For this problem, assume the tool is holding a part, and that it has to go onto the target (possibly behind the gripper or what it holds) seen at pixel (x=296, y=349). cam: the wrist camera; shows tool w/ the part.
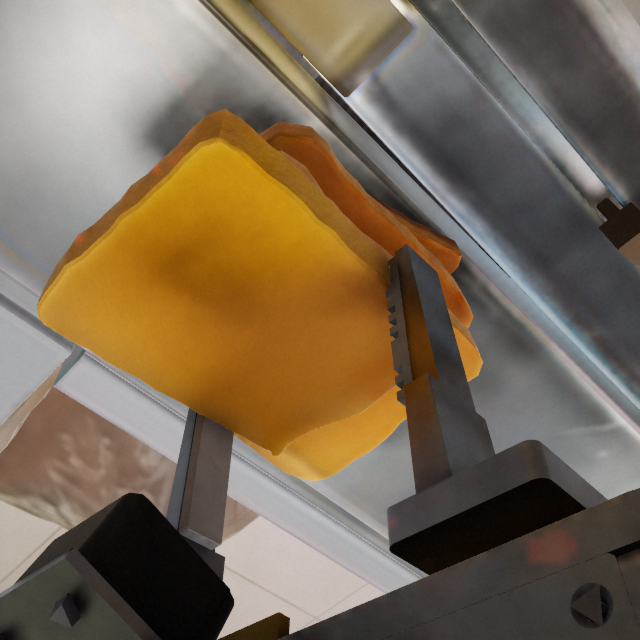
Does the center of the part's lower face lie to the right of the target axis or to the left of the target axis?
left
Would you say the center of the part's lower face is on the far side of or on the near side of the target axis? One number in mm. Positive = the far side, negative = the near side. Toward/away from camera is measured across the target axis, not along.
-27
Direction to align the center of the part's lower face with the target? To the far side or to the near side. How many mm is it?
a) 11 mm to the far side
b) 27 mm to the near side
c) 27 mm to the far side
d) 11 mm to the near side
c
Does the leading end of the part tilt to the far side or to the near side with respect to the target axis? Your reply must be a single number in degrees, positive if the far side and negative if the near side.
-11
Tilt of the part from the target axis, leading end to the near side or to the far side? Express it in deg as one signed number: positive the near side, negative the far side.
+11
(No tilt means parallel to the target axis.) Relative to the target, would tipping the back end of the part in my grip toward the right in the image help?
Yes
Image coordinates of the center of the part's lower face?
x=253, y=295
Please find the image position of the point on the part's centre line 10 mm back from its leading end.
x=251, y=322
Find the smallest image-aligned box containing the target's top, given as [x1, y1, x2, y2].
[119, 168, 483, 478]
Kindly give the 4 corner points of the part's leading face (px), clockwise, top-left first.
x=34, y=272, x=224, y=94, x=458, y=316, x=272, y=428
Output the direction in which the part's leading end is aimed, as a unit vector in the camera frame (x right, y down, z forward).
[-0.01, -0.68, 0.73]
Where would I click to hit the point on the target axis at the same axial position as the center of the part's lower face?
x=297, y=382
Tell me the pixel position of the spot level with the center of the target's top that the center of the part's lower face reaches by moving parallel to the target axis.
x=255, y=265
